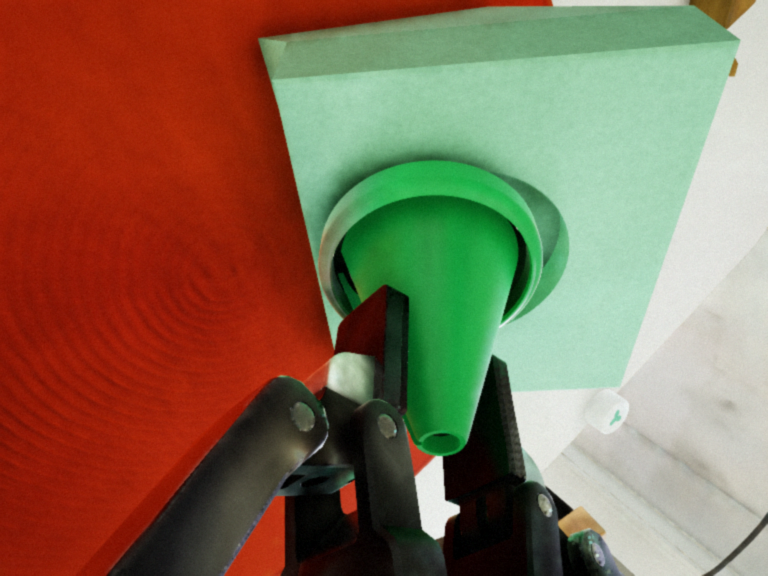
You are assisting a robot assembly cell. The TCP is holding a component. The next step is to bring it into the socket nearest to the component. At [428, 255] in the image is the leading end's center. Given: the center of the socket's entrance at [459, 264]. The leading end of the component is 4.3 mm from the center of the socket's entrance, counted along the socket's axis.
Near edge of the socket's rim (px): [451, 171]
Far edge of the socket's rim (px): [466, 334]
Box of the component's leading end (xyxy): [321, 159, 537, 328]
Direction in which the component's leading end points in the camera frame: [0.02, -0.68, 0.73]
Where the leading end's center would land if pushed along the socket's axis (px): [427, 247]
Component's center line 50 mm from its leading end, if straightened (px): [438, 379]
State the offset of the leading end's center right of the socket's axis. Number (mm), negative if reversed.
-10
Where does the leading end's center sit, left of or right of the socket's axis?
Left
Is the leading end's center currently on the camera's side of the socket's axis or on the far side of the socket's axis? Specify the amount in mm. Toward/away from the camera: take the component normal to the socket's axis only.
Camera's side, 9 mm
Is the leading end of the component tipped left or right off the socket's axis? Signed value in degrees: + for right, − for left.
0
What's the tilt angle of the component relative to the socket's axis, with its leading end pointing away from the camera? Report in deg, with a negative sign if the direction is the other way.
1
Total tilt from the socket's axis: 1 deg
